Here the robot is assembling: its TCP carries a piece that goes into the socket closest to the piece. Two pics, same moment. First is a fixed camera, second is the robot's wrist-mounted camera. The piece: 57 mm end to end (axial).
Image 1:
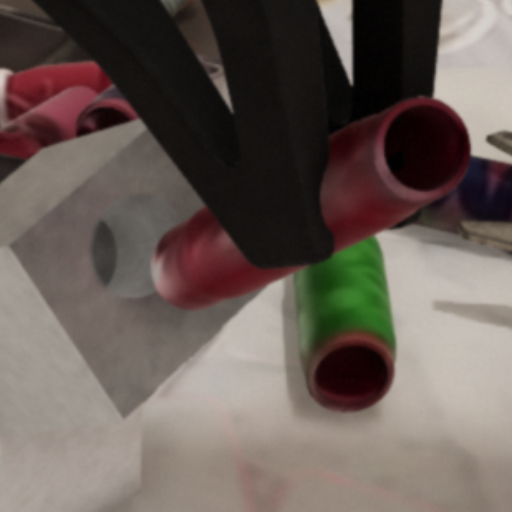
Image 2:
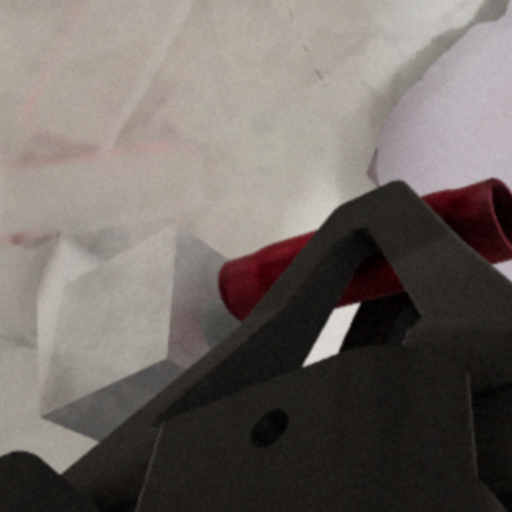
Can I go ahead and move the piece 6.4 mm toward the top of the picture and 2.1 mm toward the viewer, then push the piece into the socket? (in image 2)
Not yet. That move goes the wrong way. Swing the piece's rear end 8° toward the top of the picture and 6° away from the viewer, pivoting on its leading end. Move the piece 6.4 mm toward the bottom of the picture and 2.1 mm toward the viewer. Then guide it straight in.
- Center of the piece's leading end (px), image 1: [193, 266]
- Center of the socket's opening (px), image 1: [137, 245]
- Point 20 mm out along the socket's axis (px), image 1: [221, 227]
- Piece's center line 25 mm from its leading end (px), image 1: [284, 219]
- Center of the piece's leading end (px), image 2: [242, 292]
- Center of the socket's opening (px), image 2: [229, 334]
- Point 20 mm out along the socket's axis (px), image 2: [310, 297]
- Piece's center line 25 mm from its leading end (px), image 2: [346, 263]
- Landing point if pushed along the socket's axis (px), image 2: [222, 302]
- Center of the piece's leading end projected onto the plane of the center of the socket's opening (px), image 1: [171, 270]
